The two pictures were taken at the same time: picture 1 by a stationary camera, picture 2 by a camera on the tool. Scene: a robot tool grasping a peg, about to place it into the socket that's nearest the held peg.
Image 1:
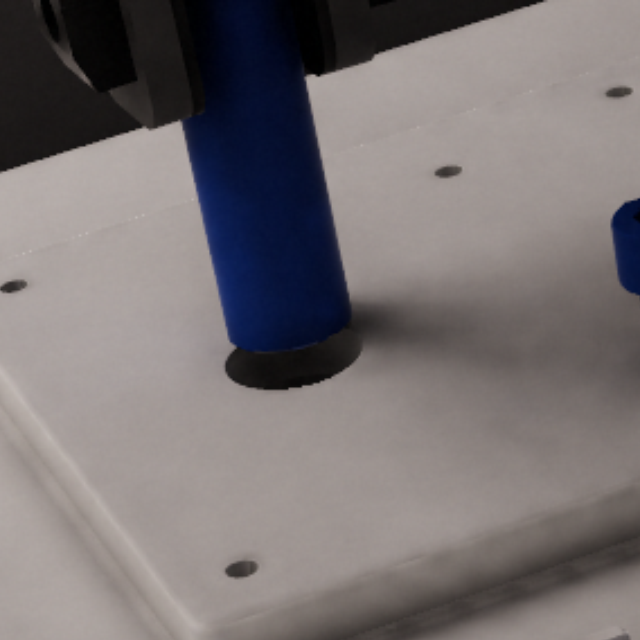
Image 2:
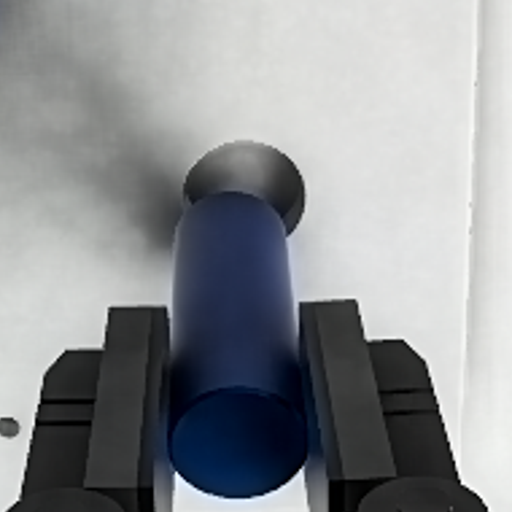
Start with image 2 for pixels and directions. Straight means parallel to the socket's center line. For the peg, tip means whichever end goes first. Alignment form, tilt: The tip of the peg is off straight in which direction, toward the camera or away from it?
The tip is off straight by 3.8° toward the camera.
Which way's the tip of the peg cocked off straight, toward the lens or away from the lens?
Toward
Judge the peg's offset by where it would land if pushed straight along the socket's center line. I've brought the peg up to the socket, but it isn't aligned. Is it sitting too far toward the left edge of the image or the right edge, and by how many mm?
The left edge, 2.2 mm
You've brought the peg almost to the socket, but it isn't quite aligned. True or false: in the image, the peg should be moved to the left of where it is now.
False
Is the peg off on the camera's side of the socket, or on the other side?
the other side
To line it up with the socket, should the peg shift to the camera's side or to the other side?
the camera's side
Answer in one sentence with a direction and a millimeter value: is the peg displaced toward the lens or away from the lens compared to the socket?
It is displaced 6.0 mm away from the lens.
